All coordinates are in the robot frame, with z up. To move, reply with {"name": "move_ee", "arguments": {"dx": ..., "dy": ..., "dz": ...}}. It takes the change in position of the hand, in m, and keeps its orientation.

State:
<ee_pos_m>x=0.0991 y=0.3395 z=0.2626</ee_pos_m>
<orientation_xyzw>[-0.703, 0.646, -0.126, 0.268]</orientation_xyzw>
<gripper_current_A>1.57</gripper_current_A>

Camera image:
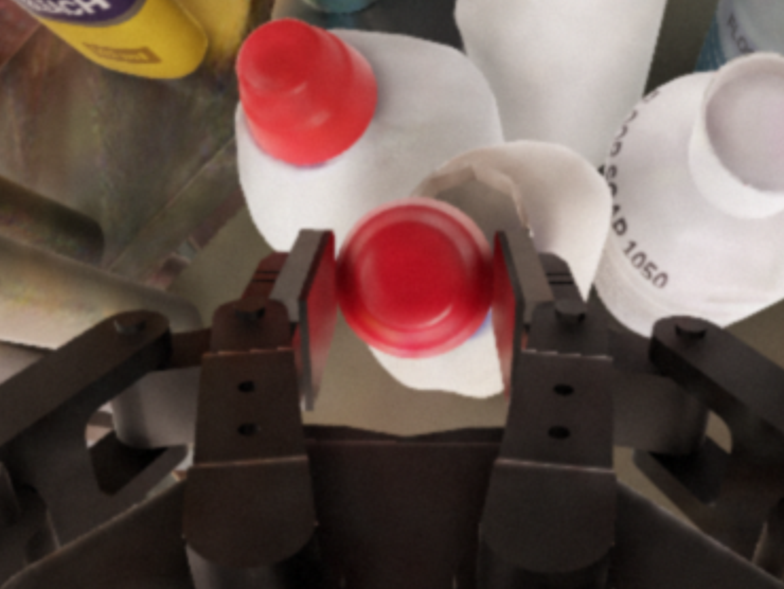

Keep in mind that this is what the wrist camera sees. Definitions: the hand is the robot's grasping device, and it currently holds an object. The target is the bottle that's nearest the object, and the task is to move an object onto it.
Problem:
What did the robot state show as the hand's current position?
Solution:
x=0.0991 y=0.3395 z=0.2626
